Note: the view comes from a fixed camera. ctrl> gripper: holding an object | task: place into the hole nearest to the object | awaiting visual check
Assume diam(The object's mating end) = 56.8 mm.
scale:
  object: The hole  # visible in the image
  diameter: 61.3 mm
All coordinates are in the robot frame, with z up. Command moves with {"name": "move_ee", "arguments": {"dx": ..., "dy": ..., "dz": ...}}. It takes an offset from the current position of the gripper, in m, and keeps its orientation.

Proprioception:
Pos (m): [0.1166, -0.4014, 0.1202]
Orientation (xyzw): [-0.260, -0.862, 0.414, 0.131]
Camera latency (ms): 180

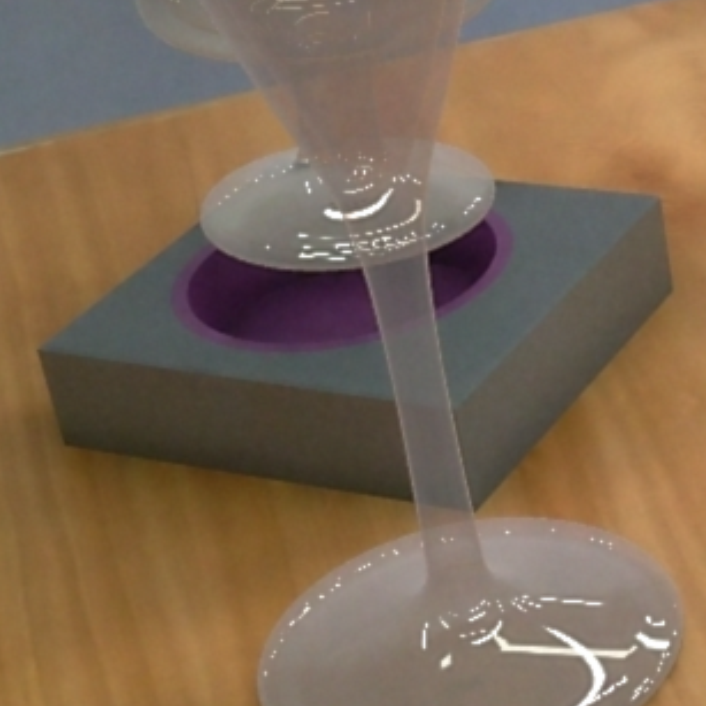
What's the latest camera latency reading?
180 ms
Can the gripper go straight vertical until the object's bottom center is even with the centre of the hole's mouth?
{"name": "move_ee", "arguments": {"dx": 0.0000, "dy": 0.0000, "dz": -0.0116}}
